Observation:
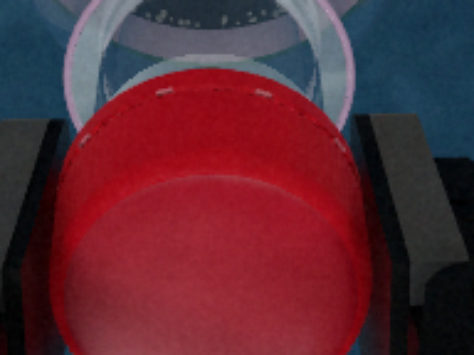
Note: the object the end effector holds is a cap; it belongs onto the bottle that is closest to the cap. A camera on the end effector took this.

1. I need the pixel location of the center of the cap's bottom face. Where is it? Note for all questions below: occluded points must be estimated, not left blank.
(209, 201)

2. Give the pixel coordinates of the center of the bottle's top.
(209, 159)

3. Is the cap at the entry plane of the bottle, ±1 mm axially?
no

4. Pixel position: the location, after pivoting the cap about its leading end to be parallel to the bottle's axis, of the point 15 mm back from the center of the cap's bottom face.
(209, 290)

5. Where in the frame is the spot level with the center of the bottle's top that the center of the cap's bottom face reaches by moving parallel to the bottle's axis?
(209, 174)

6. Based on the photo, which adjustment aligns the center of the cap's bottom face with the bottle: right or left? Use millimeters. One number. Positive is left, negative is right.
0.0

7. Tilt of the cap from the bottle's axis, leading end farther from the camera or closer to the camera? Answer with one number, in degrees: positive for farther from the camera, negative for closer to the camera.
1

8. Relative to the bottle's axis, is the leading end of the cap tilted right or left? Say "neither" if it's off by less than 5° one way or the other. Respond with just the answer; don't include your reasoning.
neither

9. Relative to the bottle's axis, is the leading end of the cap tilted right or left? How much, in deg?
left, 1°

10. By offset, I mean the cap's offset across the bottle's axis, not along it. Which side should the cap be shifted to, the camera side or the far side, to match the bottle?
The camera side, 1.8 mm.

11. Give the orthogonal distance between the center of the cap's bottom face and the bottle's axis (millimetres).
1.8 mm
